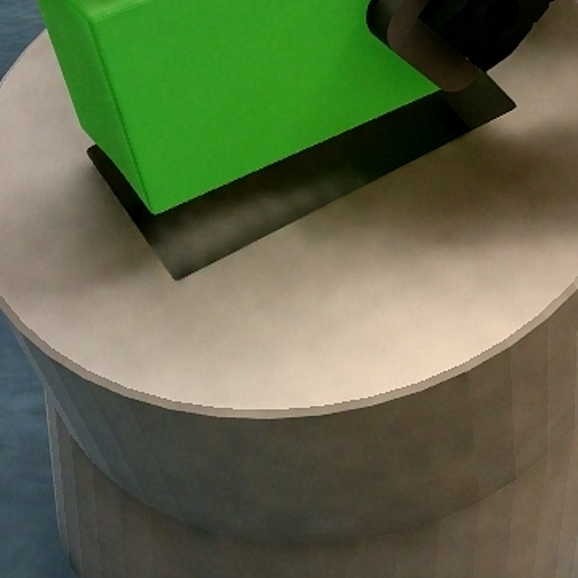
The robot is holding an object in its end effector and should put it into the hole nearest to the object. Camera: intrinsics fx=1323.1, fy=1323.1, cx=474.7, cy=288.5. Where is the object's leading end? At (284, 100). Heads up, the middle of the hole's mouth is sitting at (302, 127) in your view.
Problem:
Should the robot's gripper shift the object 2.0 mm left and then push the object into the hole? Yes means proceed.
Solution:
No. That move goes the wrong way. Tilt the object's back end 11° toward the camera, pivoting on its leading end. Shift the object 2.0 mm right. Then slide it straight in.
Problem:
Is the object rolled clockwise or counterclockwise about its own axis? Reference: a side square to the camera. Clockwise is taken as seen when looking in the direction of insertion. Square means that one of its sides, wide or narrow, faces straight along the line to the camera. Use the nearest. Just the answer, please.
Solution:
counterclockwise
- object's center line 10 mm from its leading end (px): (273, 50)
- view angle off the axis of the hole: 45°
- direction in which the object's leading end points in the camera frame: [0.09, 0.73, 0.68]
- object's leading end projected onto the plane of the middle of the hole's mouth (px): (290, 125)
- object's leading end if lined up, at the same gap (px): (297, 102)
